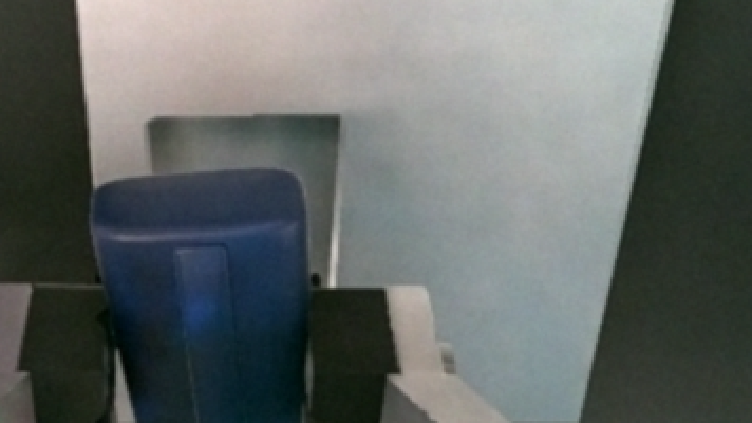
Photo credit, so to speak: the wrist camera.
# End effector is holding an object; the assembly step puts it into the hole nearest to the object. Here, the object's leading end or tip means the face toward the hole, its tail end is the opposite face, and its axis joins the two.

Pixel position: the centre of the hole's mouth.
[244, 236]
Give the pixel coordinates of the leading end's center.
[210, 287]
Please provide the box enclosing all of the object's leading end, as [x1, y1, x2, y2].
[103, 160, 306, 397]
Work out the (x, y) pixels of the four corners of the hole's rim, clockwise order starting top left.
[142, 117], [347, 113], [335, 341], [156, 342]
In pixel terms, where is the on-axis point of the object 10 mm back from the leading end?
[209, 340]
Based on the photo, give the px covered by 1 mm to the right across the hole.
7.2
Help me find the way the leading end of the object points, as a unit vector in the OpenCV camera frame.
[0.05, -0.61, 0.79]
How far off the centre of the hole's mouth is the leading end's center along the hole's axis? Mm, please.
16.1 mm
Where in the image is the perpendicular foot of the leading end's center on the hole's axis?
[246, 313]
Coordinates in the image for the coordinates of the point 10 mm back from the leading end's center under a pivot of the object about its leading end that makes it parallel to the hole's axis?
[209, 341]
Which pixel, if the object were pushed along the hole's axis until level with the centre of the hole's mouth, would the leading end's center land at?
[211, 212]
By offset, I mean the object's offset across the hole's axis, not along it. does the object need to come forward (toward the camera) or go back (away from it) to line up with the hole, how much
back, 4.3 mm
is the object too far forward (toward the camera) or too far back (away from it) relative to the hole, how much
too far forward, 4.3 mm
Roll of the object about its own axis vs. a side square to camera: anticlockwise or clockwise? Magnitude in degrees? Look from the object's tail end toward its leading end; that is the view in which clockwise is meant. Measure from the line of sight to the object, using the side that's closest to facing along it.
Anticlockwise, 6°
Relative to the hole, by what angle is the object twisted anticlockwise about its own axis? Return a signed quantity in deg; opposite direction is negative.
+4
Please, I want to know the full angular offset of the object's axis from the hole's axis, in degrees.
0°
